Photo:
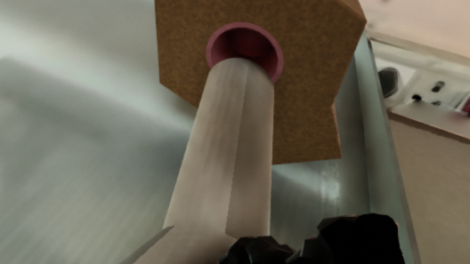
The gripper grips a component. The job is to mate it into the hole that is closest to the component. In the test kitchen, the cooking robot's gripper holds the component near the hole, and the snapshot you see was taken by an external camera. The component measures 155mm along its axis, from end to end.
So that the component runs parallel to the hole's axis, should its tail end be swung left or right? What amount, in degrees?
Left, 1°
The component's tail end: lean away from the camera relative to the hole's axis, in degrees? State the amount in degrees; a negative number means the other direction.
-2
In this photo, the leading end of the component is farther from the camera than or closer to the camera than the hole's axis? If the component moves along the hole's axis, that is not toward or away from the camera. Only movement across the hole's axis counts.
Closer
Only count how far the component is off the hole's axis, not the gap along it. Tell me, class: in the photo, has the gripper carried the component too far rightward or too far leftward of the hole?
It has carried it too far rightward.
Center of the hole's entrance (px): (244, 58)
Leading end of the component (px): (240, 87)
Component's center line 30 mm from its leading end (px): (215, 193)
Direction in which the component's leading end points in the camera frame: [0.26, -0.55, 0.79]
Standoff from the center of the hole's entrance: 15.5 mm
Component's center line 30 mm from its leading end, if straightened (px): (209, 195)
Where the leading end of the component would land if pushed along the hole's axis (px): (249, 55)
